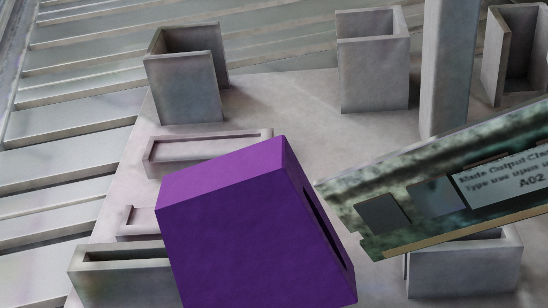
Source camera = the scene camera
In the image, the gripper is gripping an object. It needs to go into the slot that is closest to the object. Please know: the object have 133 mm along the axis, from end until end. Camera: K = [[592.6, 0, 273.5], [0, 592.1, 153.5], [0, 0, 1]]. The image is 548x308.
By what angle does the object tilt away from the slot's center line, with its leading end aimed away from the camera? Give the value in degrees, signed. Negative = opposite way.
13

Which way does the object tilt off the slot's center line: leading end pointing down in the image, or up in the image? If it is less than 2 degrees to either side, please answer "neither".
neither

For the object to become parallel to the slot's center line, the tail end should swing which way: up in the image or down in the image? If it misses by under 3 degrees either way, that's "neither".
neither

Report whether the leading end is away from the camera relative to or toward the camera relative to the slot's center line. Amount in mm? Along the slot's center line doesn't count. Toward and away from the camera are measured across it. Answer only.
Toward, 8 mm

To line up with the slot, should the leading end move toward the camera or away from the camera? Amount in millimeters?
Away, 8 mm

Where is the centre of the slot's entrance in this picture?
(326, 230)

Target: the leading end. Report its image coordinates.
(344, 223)

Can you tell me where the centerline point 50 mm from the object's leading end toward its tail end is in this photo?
(545, 158)

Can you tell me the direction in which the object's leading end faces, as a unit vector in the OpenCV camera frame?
[-0.82, 0.34, 0.46]

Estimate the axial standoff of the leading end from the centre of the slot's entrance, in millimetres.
7 mm

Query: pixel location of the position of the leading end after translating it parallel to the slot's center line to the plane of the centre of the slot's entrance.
(319, 231)
